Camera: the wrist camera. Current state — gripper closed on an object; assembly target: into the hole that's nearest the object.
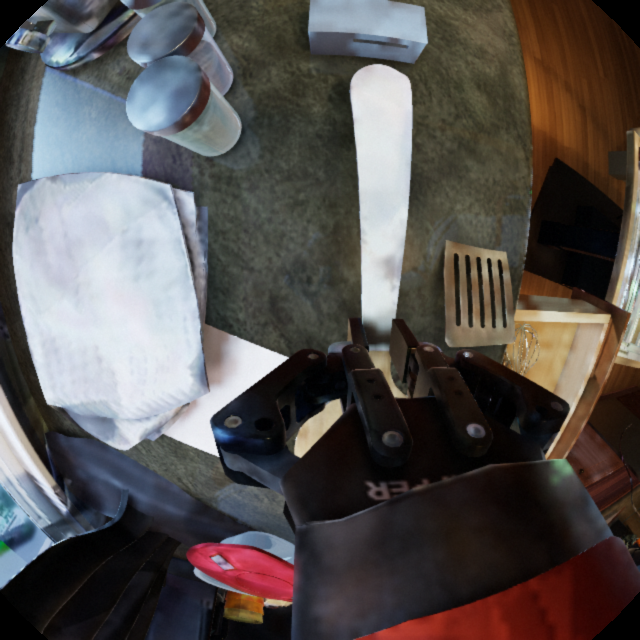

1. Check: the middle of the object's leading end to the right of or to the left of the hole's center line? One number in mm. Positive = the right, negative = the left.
-1.0

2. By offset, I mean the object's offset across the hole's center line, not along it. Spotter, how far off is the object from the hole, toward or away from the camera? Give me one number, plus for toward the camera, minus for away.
+15.8 mm

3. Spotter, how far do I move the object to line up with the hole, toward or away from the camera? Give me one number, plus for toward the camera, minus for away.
-15.8 mm

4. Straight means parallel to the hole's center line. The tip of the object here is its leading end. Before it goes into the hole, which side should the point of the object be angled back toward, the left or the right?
It should be angled back toward the right.

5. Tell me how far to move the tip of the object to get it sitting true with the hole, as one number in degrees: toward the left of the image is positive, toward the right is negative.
-2°

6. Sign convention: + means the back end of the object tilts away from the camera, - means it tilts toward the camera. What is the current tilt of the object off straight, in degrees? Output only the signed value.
-8

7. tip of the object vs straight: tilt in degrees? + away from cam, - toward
+8°
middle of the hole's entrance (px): (381, 43)
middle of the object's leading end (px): (380, 65)
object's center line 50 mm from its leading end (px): (382, 128)
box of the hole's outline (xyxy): [353, 38, 409, 48]
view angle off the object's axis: 52°
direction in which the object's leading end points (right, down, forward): [0.02, -0.97, -0.23]
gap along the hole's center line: 30.2 mm
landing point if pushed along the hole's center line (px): (379, 31)
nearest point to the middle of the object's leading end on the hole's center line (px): (381, 75)
